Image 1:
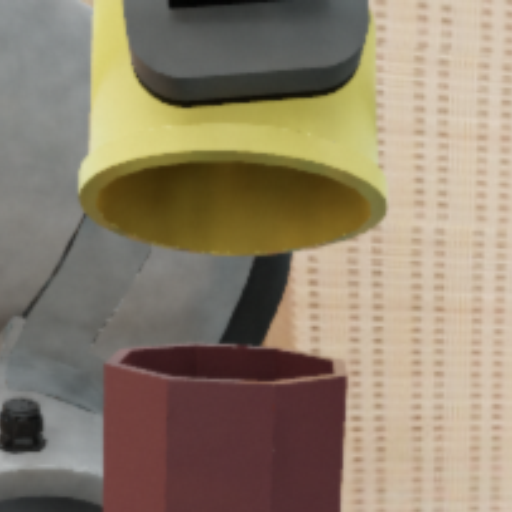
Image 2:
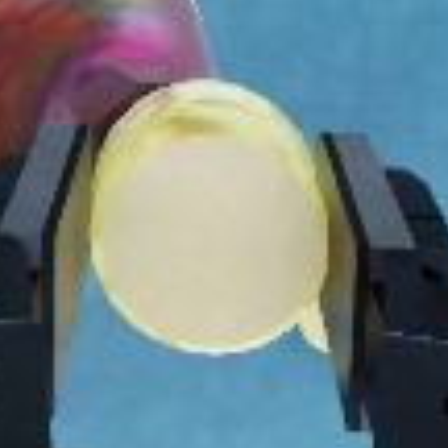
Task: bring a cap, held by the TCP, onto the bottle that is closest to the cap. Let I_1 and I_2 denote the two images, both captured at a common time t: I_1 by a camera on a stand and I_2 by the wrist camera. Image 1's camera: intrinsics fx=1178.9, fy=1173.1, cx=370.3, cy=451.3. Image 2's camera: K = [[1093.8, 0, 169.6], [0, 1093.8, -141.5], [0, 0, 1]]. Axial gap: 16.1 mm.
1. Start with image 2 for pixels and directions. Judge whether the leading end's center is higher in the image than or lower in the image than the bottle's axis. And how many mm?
0.0 mm

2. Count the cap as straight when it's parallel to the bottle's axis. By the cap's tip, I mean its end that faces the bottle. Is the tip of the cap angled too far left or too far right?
Too far right

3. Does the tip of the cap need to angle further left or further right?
Further left

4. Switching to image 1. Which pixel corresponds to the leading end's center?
[234, 214]

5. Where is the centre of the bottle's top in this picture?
[230, 360]

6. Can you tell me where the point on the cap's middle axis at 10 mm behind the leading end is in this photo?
[235, 125]

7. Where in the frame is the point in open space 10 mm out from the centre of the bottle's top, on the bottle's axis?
[233, 270]

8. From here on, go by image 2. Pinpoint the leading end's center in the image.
[204, 188]

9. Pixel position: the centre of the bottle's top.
[164, 162]

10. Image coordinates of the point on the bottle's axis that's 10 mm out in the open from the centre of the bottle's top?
[185, 178]

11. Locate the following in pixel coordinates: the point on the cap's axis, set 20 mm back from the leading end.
[206, 233]

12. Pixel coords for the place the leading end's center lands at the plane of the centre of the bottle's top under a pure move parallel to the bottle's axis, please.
[168, 162]

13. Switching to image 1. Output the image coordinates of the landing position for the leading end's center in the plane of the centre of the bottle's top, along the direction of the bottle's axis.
[231, 362]
